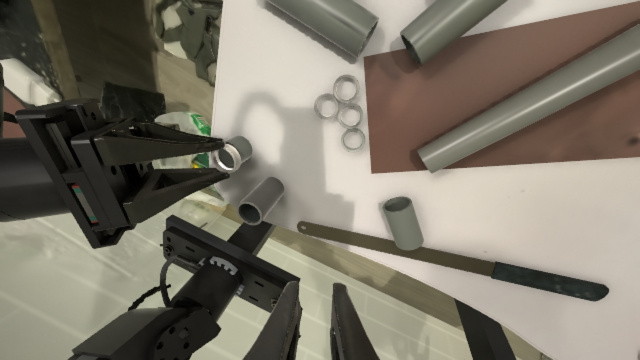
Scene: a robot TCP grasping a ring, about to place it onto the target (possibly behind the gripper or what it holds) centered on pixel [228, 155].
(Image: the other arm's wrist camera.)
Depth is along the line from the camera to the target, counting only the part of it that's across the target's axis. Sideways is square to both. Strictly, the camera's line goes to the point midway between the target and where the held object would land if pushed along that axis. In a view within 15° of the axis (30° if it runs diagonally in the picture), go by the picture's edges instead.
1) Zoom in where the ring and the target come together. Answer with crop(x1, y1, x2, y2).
crop(180, 110, 280, 210)
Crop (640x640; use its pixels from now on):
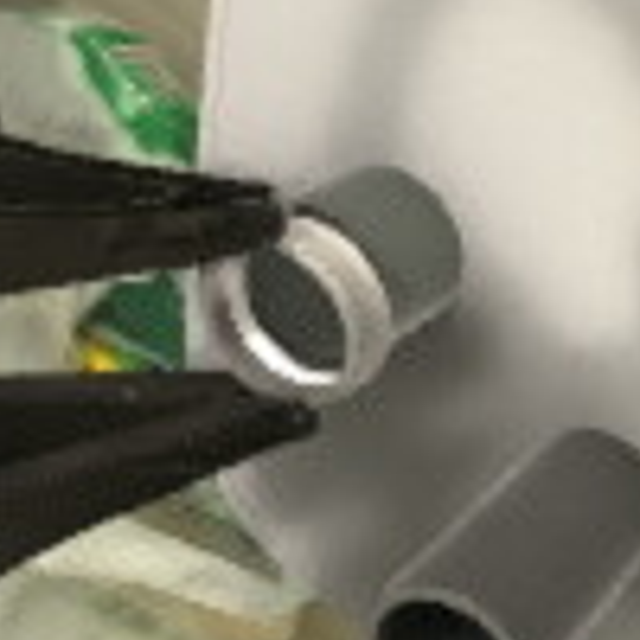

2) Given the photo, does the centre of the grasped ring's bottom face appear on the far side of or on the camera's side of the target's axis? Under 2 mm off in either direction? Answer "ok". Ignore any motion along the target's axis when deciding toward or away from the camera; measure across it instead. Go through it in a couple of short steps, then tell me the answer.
Leading end at (312, 303), target at (309, 288)
Gap along the axis ≈ 6.2 mm
Pushed straight on, it lands at (337, 288)
Its miss has a component of 22.9 px towards the camera
Scale that way ≈ 5.24 px/mm
Offset = 22.9 / 5.24 = 4.4 mm
So: Camera's side

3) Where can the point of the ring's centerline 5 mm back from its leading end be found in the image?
(289, 315)

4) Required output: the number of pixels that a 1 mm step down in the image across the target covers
7.1

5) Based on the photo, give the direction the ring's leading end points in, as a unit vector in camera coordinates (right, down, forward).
[0.27, -0.43, 0.86]

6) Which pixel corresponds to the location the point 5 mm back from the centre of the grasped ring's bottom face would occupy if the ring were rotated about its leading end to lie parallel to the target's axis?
(290, 316)
